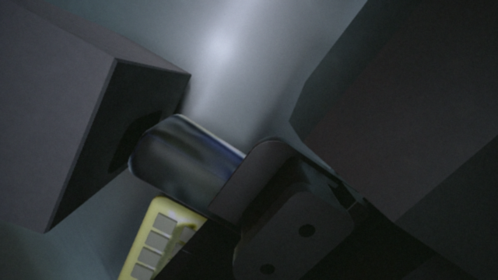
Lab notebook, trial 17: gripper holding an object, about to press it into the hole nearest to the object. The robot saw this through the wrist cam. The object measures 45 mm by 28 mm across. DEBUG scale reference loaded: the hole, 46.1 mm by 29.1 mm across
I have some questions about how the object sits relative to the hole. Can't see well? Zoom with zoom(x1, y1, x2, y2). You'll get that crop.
zoom(50, 50, 250, 250)
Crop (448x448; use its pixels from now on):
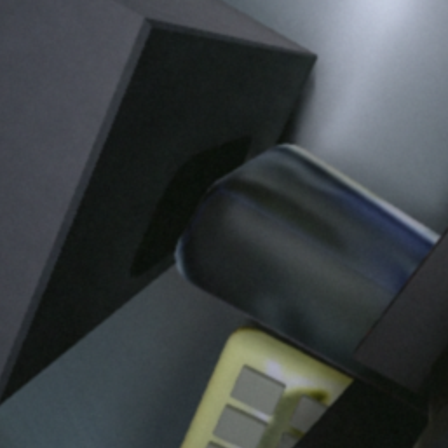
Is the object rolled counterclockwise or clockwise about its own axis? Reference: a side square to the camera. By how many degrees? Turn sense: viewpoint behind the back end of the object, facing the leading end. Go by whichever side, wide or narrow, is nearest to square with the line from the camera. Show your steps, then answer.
Across its leading end, its midline runs from (208, 224) to (245, 157)
Square to the camera, that would run from (199, 228) to (252, 156)
So it's rolled about 30° counterclockwise
So: counterclockwise, 30 degrees
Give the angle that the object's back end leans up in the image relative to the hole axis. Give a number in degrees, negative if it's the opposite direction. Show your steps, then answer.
Leading end at (226, 191)
30 mm back along its center line: (333, 256)
If it were straight, that would be at (339, 246)
The difference has a component of 11.0 px down in the image
At about 4.01 px/mm, that's 11.0 / 4.01 = 2.7 mm
Its back end leans asin(2.7 / 30) = 5° that way, so its leading end points up in the image
So: -5
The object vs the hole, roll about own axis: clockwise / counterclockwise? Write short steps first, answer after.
Across its leading end, its midline runs from (208, 224) to (245, 157)
Matched to the hole, that would run from (206, 225) to (247, 156)
So it's rolled about 7° counterclockwise
So: counterclockwise
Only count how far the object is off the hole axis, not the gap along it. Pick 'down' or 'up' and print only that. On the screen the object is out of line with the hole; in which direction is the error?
up
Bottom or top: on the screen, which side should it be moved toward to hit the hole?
bottom
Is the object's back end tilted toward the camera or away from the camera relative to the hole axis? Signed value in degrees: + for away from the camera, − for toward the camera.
0
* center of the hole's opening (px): (201, 196)
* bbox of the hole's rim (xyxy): [131, 134, 251, 276]
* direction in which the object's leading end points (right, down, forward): [-0.82, -0.54, -0.18]
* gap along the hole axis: 3.7 mm
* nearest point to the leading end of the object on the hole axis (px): (216, 204)
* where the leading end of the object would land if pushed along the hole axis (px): (212, 184)
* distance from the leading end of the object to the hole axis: 4.6 mm
